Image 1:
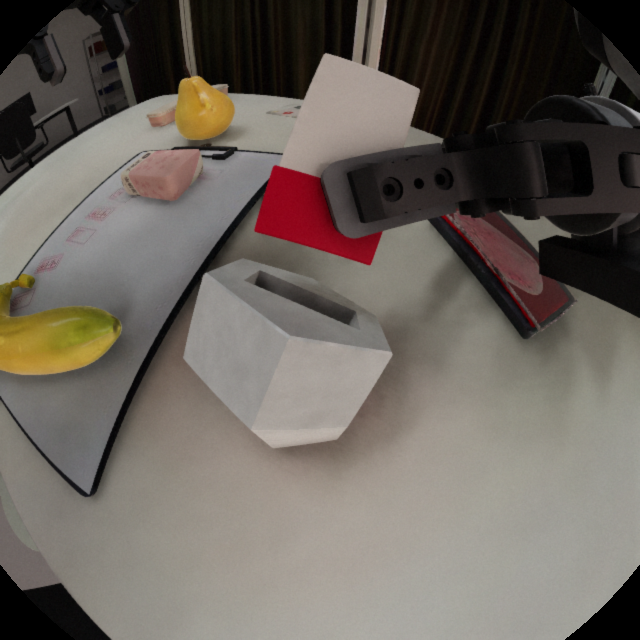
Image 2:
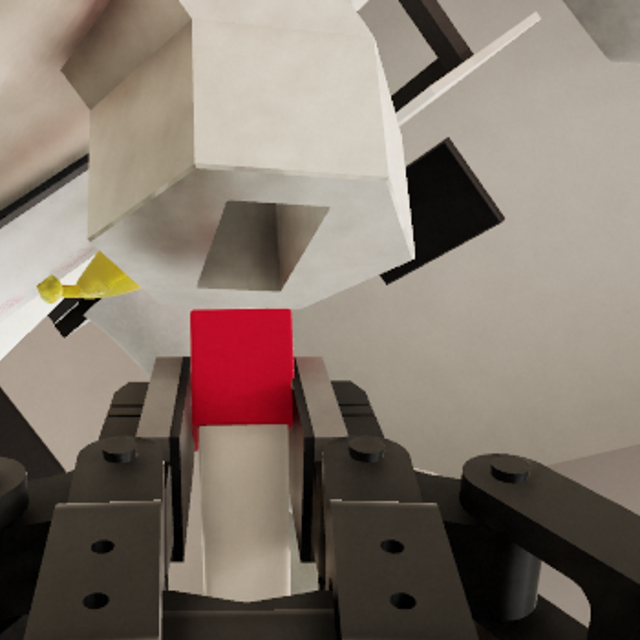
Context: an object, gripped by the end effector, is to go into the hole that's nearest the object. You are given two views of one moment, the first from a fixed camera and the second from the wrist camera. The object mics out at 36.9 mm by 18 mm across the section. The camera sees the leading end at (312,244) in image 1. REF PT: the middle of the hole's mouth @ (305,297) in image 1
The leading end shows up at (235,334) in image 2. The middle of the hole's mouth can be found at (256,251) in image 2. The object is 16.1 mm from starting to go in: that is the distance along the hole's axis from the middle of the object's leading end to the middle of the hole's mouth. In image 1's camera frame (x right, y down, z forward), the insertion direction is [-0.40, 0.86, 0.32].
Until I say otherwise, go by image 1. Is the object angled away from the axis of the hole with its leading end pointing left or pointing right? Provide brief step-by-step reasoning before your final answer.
Leading end at (312,244)
50 mm back along its center line: (358,107)
If it were straight, that would be at (373,113)
The difference has a component of 16.0 px left
At about 3.06 px/mm, that's 16.0 / 3.06 = 5.2 mm
Its rear end leans asin(5.2 / 50) = 6° that way, so its leading end points right
Final answer: Right

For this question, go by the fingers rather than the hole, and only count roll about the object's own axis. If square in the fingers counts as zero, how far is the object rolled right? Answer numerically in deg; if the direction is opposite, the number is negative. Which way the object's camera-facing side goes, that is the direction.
-3

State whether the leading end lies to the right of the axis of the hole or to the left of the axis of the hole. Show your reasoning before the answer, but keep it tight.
Leading end at (312,244), hole at (305,297)
Gap along the axis ≈ 16.1 mm
Pushed straight in, it lands at (293,288)
Its miss has a component of 14.5 px left
Scale that way ≈ 3.01 px/mm
Offset = 14.5 / 3.01 = 4.8 mm
Final answer: Left

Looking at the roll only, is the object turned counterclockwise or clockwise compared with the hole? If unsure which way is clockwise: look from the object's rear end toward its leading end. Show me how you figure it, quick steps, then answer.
Across its leading end, its midline runs from (257,229) to (364,261)
Matched to the hole, that would run from (259,229) to (365,262)
So it's rolled about 8° counterclockwise
Final answer: Counterclockwise

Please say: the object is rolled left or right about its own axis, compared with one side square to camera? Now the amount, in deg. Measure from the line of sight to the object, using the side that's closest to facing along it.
Right, 5°

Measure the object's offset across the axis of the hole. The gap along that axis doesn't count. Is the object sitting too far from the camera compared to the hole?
Yes

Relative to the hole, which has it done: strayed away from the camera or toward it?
away
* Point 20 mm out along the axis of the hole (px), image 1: (330,240)
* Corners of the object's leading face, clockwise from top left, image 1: (253,231), (260,228), (358,256), (371,266)
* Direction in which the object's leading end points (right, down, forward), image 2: [-0.02, -0.97, 0.22]
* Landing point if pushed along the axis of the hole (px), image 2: (233,261)
